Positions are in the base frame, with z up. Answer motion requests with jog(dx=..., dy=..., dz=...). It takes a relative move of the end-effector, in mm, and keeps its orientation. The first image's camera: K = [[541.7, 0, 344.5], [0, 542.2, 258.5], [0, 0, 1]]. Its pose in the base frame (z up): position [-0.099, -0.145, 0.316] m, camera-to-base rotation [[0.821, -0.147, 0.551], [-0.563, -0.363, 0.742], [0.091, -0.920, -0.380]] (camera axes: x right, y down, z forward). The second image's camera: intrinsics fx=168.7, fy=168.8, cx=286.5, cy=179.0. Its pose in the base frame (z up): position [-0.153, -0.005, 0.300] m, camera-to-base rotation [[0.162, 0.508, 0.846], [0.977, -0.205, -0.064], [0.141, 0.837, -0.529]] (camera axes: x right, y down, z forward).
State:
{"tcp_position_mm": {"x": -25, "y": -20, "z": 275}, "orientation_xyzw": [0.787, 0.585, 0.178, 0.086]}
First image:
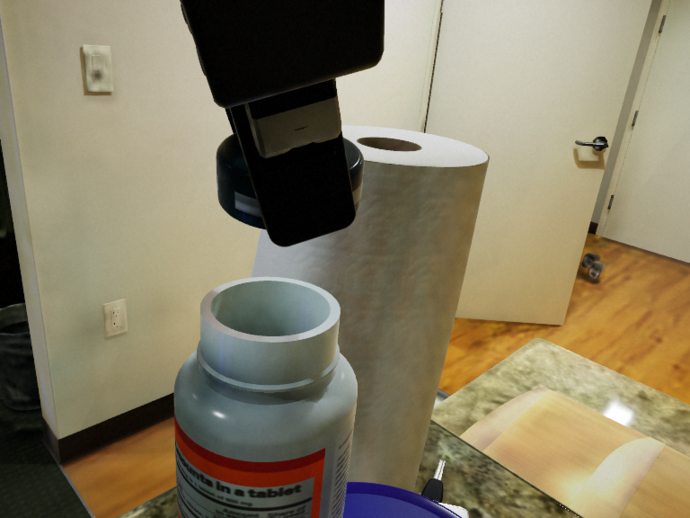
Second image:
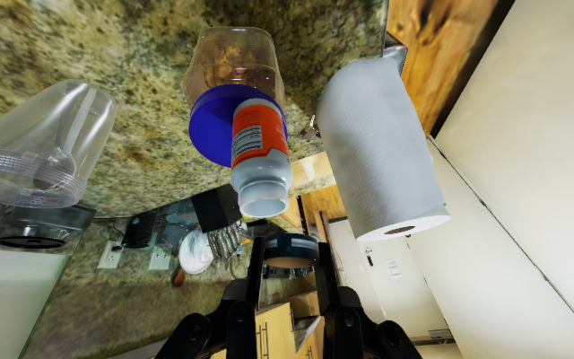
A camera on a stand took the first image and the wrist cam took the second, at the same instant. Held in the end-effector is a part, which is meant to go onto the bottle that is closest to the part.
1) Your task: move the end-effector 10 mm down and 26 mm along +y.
jog(dx=0, dy=26, dz=-10)
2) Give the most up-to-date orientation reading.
[0.787, 0.585, 0.178, 0.086]
